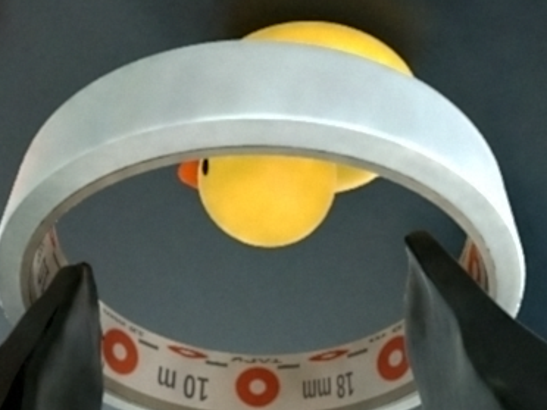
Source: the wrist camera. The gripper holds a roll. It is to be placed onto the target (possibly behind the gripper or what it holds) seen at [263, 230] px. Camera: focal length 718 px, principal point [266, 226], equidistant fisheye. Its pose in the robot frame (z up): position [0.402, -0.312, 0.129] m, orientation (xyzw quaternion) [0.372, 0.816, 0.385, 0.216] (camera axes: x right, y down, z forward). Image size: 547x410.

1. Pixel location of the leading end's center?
[259, 243]
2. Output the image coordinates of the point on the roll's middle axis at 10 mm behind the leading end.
[258, 286]
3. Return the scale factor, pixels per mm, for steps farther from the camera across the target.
3.1
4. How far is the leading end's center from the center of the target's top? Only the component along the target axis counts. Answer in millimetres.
7.7 mm
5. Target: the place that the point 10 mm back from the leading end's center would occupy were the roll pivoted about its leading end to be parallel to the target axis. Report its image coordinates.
[255, 289]
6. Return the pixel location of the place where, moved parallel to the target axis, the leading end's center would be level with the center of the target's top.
[262, 210]
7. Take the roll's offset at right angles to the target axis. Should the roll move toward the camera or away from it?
away
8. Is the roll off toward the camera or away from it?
toward
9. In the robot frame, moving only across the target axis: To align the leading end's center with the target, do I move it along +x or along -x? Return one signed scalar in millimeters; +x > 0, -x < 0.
4.7
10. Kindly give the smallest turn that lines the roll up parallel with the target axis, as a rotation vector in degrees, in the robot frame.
[-1, 5, 0]
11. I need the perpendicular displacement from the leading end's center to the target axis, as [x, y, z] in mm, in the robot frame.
[4.7, 4.1, 0.0]
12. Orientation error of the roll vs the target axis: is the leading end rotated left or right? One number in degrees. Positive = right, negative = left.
-3
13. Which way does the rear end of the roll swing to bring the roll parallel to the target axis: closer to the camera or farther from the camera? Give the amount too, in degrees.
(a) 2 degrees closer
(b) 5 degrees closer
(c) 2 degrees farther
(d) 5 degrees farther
d
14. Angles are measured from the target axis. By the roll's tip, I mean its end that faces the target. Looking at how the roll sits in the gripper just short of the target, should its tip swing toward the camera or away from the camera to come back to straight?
Its tip should swing 5° toward the camera.
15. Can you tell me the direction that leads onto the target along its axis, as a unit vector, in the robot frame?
[0.00, 0.00, -1.00]
